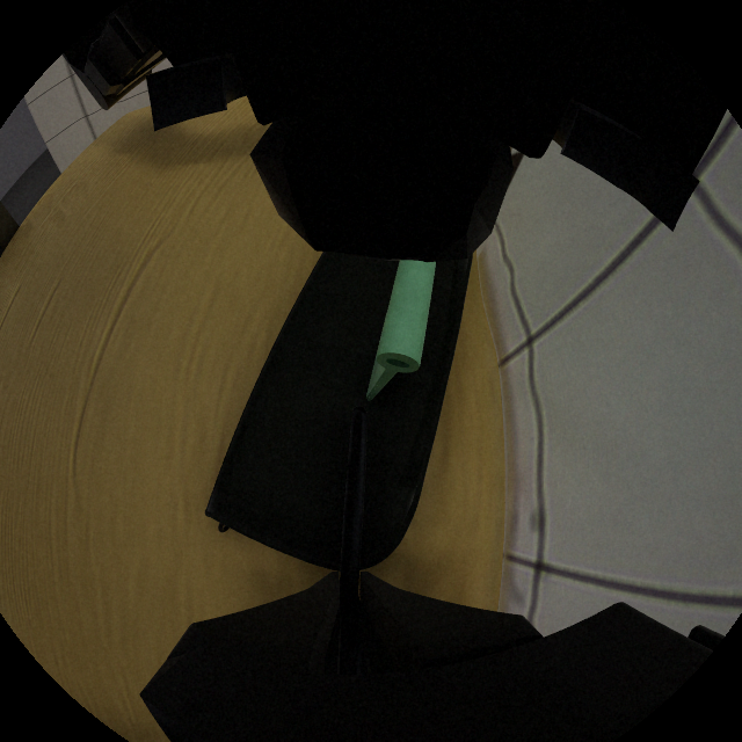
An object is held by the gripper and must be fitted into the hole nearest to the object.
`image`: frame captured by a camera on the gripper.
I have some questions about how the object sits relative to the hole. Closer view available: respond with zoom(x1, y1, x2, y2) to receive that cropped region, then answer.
zoom(280, 320, 450, 490)
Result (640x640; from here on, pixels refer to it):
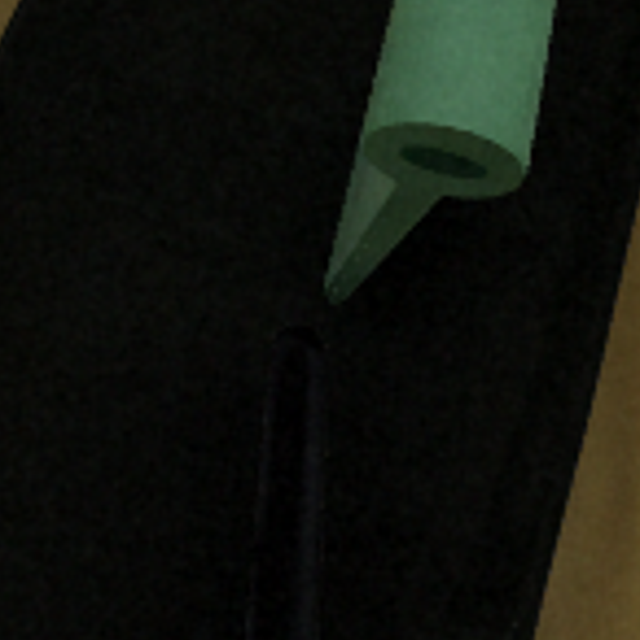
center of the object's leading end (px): (300, 324)
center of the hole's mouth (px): (442, 162)
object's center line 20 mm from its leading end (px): (283, 555)
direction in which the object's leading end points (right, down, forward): [0.07, -0.99, 0.10]
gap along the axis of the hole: 12.9 mm
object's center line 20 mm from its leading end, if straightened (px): (243, 554)
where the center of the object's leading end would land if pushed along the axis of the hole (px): (334, 187)
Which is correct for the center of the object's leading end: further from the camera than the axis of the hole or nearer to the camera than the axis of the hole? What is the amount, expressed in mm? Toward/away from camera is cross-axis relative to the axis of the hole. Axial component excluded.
further, 10.3 mm
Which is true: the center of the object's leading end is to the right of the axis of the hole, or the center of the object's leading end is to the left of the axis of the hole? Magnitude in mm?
left, 8.4 mm
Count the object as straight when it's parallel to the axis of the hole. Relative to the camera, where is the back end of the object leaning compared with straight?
Away from the camera
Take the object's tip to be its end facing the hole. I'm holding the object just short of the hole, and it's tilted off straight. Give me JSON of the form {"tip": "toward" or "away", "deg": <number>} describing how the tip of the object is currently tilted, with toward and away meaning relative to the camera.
{"tip": "toward", "deg": 17}
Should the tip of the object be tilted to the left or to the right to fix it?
The tip should be tilted to the right.
